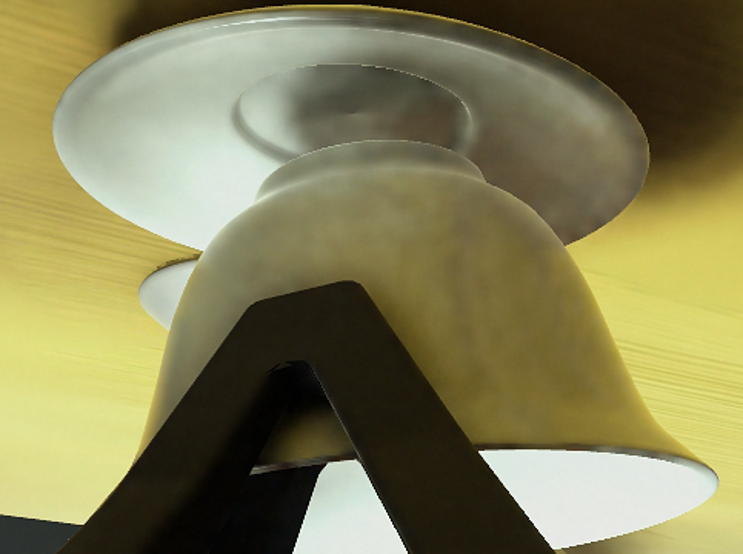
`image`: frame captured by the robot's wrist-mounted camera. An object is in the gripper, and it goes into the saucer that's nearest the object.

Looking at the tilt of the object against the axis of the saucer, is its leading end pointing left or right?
Left

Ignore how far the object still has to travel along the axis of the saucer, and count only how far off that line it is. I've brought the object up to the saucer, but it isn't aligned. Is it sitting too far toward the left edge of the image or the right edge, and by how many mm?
The right edge, 3.2 mm

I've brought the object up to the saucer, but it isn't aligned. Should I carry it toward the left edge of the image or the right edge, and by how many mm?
The left edge, 3.2 mm

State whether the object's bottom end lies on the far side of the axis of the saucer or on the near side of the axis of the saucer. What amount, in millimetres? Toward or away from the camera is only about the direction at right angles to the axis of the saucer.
Far side, 0.6 mm

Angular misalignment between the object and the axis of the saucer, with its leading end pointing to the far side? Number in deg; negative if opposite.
2.2

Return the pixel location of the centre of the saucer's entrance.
(349, 176)

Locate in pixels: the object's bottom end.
(369, 194)

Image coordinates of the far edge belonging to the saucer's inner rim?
(345, 270)

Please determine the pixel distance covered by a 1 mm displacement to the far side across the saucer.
2.7

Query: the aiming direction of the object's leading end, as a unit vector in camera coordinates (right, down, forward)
[-0.07, -0.92, 0.38]

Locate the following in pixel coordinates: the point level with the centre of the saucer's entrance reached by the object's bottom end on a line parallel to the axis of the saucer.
(370, 179)

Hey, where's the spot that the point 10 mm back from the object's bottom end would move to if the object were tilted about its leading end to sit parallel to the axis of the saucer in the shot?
(365, 253)
